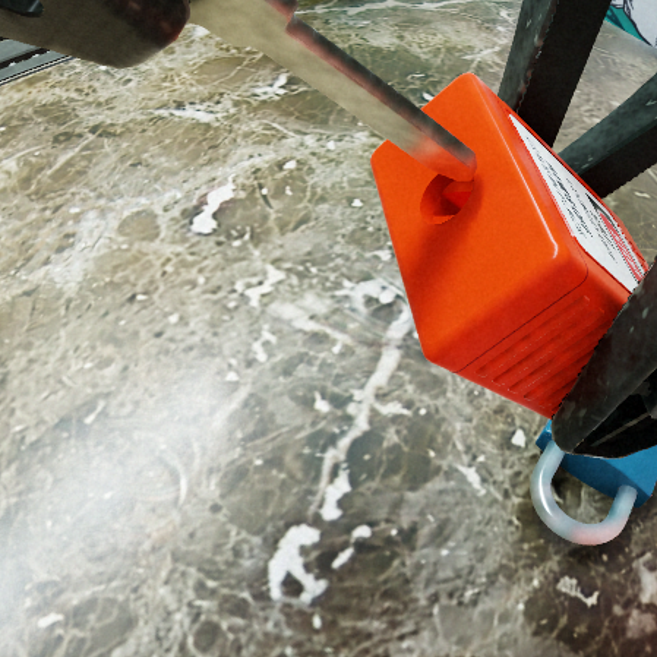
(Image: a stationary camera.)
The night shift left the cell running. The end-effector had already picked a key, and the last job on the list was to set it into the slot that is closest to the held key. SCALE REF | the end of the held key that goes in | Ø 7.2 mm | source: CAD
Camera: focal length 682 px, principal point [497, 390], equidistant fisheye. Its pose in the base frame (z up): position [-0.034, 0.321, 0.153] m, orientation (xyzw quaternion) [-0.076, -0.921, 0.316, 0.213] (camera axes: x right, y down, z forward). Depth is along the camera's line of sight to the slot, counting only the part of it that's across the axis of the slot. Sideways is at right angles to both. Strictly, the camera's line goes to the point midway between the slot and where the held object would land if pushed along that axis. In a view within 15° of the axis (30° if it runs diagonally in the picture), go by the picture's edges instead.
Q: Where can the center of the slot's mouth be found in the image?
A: [446, 194]
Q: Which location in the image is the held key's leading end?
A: [468, 174]
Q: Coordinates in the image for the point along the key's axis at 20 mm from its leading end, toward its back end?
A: [339, 77]
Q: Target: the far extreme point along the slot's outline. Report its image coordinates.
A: [430, 181]
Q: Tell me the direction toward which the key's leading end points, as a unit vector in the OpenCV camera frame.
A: [0.63, 0.32, 0.71]
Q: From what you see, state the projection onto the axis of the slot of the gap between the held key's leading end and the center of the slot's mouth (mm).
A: 1.0
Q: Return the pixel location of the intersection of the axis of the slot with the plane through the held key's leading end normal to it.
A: [441, 190]
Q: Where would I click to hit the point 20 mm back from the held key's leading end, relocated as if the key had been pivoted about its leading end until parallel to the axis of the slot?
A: [345, 78]
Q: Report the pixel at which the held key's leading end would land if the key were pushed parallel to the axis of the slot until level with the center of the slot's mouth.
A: [473, 177]
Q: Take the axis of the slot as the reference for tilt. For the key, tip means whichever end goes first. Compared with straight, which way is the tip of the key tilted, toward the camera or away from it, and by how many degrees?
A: Toward the camera, 4°
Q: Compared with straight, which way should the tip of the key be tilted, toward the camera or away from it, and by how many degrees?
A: Away from the camera, 4°
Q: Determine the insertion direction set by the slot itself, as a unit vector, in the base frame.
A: [-0.86, -0.03, -0.51]
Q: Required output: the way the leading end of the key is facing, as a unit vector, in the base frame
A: [-0.88, 0.03, -0.48]
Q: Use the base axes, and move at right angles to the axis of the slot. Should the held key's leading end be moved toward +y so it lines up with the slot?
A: No
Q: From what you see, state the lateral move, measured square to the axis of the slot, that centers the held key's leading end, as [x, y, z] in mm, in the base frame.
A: [2.1, -1.0, -3.4]
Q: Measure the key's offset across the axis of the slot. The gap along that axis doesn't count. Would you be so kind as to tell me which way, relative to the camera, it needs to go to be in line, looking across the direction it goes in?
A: Away from the camera
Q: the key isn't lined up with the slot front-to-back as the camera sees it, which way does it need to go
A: back, away from the camera
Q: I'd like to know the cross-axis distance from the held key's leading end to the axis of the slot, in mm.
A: 4.1
